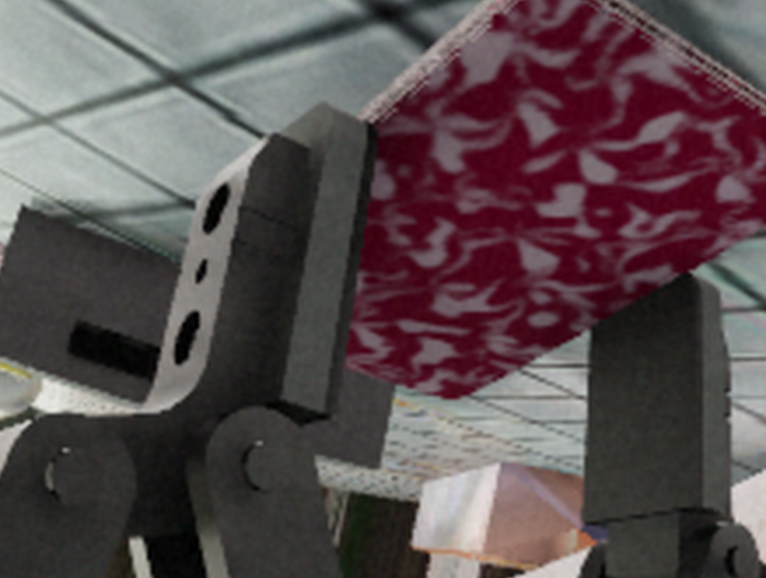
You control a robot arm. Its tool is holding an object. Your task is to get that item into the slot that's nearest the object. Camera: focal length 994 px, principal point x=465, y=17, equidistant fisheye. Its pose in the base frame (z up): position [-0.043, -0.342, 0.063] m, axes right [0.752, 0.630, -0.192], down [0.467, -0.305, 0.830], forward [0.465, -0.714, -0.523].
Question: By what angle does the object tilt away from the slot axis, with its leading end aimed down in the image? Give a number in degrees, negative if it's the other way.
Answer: 16
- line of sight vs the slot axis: 13 degrees

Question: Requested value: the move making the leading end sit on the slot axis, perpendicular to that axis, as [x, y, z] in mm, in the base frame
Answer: [-3.5, -0.7, -0.5]
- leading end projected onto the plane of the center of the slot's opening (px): x=201, y=380
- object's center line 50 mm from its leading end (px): x=512, y=219

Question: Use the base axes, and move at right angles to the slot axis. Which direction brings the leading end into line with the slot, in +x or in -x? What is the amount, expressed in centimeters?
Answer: -x, 0.3 cm
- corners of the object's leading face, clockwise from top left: x=179, y=283, x=449, y=380, x=450, y=401, x=175, y=307
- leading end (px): x=320, y=348

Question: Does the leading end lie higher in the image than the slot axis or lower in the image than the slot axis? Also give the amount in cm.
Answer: lower, 0.1 cm
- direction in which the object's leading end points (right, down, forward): [-0.63, 0.57, 0.53]

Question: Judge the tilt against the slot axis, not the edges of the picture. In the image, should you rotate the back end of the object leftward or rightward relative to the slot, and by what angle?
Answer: Leftward, 13°

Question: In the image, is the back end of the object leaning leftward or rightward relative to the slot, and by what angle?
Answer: Rightward, 13°
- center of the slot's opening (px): x=188, y=374
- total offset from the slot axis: 0.4 cm
